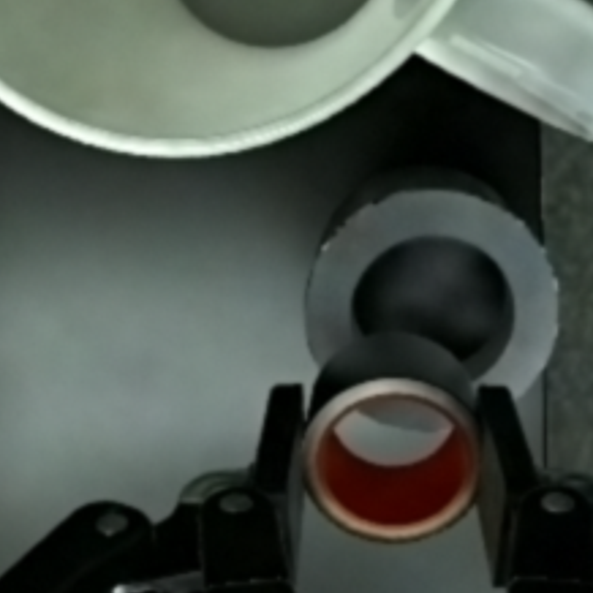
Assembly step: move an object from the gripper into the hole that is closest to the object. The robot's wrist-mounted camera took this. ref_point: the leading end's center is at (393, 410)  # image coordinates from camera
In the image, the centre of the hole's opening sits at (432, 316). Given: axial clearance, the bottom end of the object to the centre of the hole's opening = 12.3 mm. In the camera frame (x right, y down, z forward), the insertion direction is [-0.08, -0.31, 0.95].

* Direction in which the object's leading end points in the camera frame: [-0.07, -0.31, 0.95]
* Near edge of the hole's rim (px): (424, 235)
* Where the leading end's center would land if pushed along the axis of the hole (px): (392, 388)
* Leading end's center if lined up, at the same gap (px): (436, 334)
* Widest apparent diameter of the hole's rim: 165 px
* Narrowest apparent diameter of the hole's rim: 156 px
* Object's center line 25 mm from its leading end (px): (394, 464)

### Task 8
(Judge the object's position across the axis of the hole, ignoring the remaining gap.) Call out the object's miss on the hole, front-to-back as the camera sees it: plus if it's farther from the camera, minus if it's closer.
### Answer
+16.1 mm

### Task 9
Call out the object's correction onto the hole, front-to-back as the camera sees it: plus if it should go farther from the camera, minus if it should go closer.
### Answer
-16.1 mm
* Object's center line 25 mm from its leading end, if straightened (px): (395, 464)
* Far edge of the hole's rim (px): (440, 392)
